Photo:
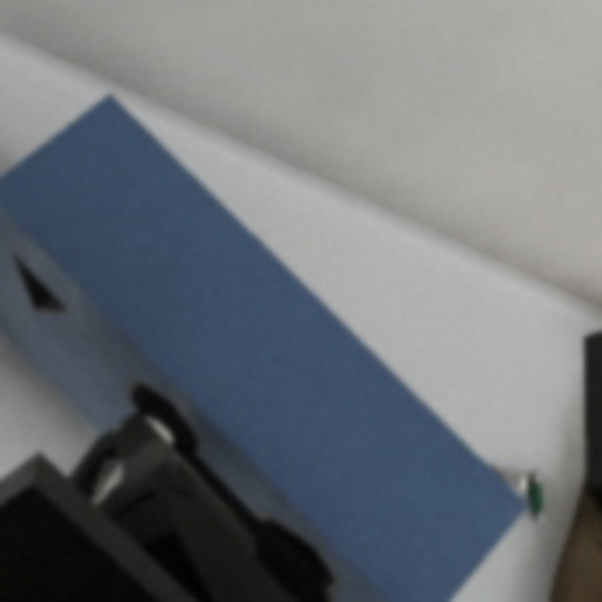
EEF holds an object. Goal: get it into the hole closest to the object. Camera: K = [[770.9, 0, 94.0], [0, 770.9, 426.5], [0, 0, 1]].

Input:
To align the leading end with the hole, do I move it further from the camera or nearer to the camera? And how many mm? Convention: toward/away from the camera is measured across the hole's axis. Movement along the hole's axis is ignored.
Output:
Hard to tell from this view: somewhere between 3.0 mm nearer and 8.0 mm further. I'd look again from closer, or from another side.
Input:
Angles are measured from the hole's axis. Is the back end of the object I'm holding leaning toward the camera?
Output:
Yes.
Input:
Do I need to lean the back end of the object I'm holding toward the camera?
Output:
No.
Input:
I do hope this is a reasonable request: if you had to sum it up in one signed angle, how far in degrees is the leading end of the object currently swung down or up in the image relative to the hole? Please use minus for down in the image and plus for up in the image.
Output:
+12°
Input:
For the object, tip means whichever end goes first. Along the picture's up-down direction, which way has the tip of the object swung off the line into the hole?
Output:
Upward
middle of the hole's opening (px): [164, 420]
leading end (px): [152, 431]
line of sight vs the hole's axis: 70°
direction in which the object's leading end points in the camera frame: [0.51, -0.74, 0.44]
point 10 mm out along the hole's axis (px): [137, 446]
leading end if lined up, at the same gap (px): [149, 434]
